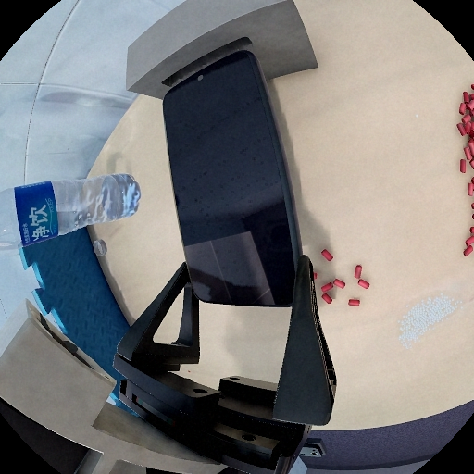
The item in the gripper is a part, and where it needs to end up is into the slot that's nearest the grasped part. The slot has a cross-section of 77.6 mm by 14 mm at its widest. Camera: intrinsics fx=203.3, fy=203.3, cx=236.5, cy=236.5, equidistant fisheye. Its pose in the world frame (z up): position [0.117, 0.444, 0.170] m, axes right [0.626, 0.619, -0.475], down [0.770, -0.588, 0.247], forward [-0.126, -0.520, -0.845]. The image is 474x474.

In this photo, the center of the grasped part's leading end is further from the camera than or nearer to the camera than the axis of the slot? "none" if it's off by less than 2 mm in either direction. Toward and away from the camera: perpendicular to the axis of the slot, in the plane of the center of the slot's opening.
none

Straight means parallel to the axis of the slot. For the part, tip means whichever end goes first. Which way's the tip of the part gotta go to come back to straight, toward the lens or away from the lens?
Toward

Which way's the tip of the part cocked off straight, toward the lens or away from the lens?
Away

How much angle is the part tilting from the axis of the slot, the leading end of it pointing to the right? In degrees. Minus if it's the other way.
-0.9

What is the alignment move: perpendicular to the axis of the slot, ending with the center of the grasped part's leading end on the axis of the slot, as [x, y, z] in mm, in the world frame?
[-0.2, -0.3, -0.4]

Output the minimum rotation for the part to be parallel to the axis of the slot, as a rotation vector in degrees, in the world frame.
[2, 3, -4]
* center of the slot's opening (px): (203,62)
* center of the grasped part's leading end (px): (204,72)
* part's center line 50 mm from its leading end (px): (214,130)
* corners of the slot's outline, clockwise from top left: (159,83), (246,35), (255,46), (172,87)
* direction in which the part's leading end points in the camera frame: [-0.18, -0.98, -0.10]
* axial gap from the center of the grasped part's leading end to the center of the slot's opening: 11 mm
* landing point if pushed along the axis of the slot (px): (203,62)
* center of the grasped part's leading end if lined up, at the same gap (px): (204,73)
